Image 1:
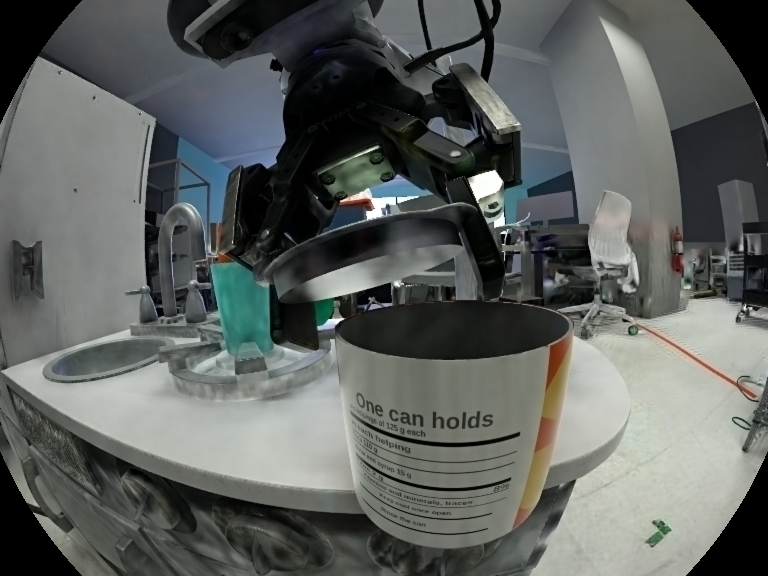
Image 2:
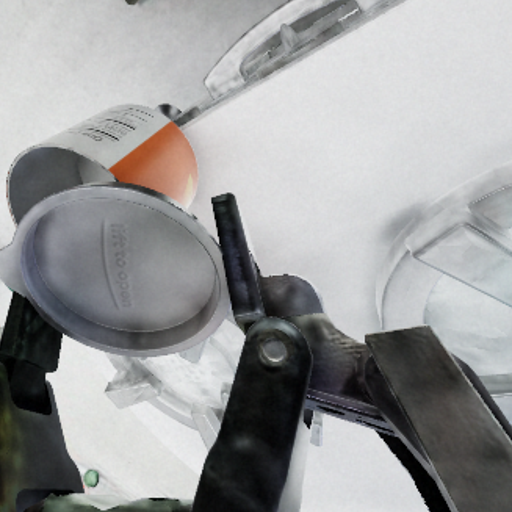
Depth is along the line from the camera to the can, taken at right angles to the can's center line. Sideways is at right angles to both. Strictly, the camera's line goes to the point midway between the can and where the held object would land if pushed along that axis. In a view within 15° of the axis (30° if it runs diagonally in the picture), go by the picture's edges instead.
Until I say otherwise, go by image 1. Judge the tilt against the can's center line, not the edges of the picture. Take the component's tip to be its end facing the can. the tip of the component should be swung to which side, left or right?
left
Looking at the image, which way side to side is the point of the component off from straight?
Right
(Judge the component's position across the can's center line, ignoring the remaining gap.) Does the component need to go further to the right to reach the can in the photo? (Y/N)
Y
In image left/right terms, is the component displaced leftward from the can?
Yes
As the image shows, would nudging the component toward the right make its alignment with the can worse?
No
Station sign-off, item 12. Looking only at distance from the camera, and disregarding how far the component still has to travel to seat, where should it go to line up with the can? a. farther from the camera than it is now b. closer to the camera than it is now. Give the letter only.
b
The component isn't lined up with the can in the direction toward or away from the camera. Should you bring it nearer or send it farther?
Nearer
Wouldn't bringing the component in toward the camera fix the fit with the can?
Yes
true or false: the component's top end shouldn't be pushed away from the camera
true
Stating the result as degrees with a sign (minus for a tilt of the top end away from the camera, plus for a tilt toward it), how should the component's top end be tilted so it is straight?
+9.4°
